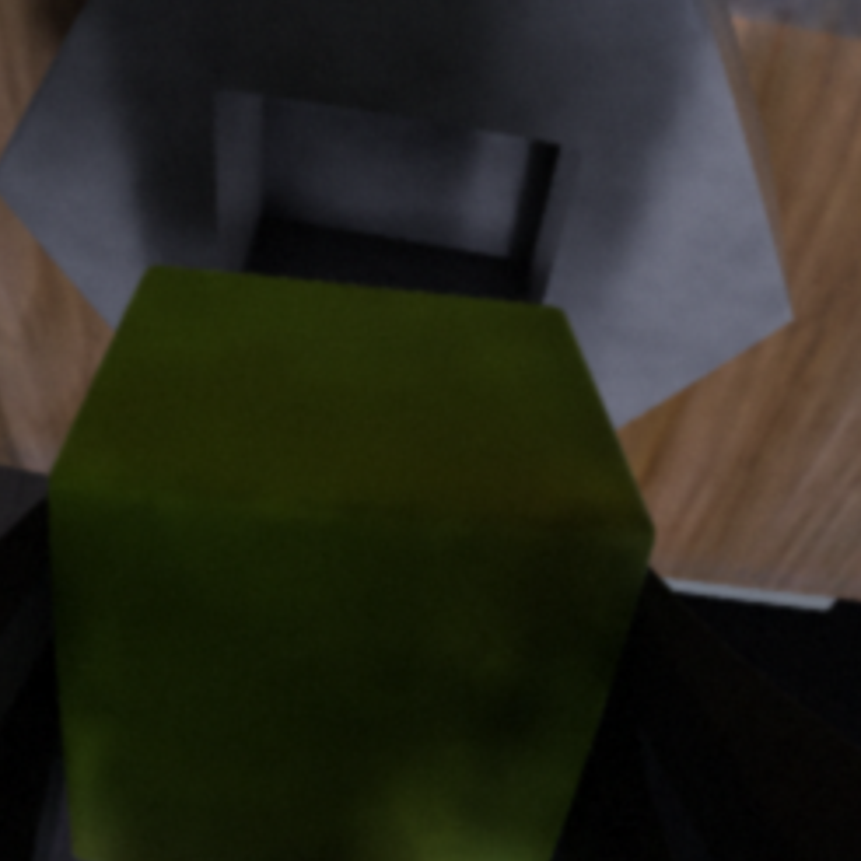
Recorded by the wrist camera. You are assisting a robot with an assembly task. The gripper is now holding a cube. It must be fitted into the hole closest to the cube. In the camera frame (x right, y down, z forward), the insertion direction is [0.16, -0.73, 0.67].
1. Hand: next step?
Tilt the cube's rear end 5.6 deg left and 26.1 deg to the far side, pivoting on its leading end. Move the cube 1.0 mm to the far side. Then slide it straight in.
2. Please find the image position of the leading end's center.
(335,464)
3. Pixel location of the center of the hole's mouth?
(382,248)
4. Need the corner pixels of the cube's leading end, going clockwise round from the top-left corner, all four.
(145,259), (566,303), (495,629), (138,597)
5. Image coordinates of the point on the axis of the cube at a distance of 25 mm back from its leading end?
(332,568)
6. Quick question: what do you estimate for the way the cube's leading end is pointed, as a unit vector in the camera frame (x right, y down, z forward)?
[-0.01, -0.39, 0.92]
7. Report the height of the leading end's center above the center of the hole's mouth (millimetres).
45.2
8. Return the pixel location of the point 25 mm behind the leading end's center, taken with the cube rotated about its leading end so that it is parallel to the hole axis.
(300,618)
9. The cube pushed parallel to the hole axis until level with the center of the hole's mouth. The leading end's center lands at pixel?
(384,245)
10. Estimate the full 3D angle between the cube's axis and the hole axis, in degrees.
26.6
